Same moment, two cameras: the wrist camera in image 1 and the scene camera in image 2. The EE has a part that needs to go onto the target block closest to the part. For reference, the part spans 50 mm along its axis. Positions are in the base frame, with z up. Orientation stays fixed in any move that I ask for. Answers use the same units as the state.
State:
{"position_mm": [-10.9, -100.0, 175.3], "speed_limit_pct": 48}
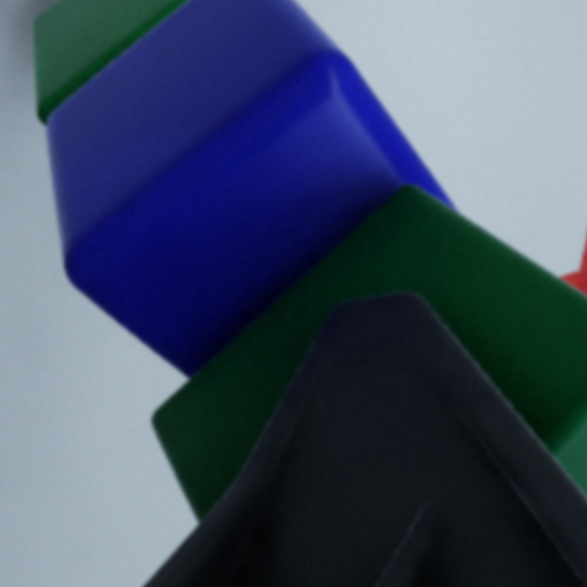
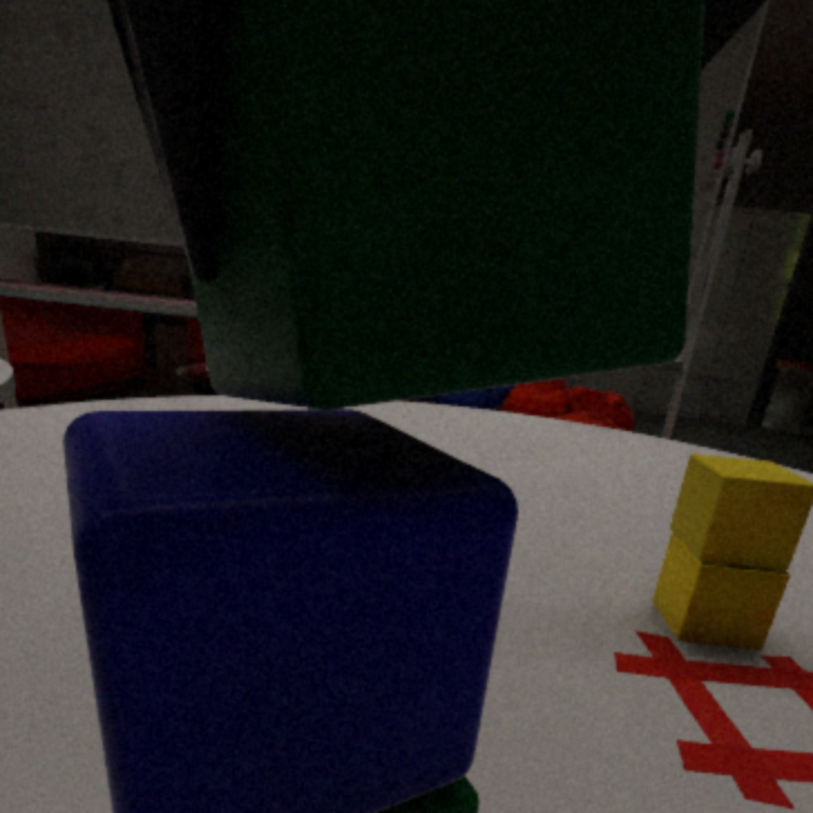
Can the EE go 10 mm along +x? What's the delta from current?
[10.0, 0.0, 0.0]
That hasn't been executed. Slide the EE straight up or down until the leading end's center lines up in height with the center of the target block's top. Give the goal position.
[-10.9, -100.0, 166.7]
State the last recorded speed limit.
48%
